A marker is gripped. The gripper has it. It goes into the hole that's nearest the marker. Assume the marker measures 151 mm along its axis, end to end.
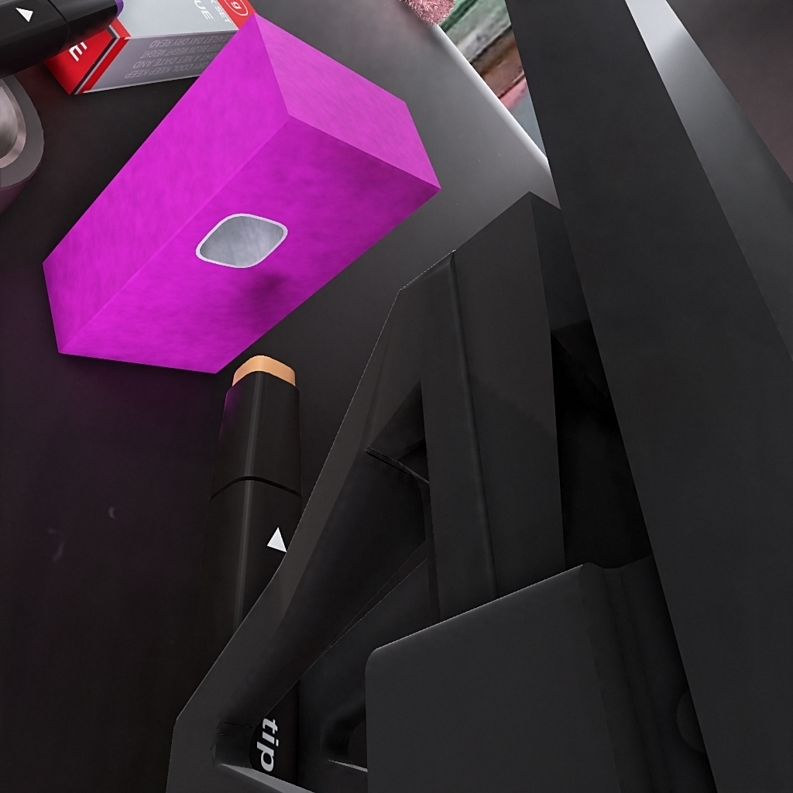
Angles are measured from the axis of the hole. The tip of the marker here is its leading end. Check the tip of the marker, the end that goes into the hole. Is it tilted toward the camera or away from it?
Away from it

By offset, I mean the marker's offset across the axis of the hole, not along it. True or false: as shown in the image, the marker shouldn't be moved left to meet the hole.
True

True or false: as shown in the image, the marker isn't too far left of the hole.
False

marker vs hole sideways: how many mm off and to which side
3.1 mm, left

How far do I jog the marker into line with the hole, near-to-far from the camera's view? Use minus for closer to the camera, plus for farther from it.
+3.2 mm

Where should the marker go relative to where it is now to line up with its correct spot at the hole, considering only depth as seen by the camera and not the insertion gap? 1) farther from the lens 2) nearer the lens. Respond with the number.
1

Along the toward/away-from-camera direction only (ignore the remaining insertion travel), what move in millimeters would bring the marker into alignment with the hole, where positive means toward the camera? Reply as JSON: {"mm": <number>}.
{"mm": -3.2}

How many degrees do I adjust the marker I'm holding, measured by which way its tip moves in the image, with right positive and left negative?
-15°

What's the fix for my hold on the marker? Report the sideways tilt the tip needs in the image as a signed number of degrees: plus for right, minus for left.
-15°

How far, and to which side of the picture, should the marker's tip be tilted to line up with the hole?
15° to the left
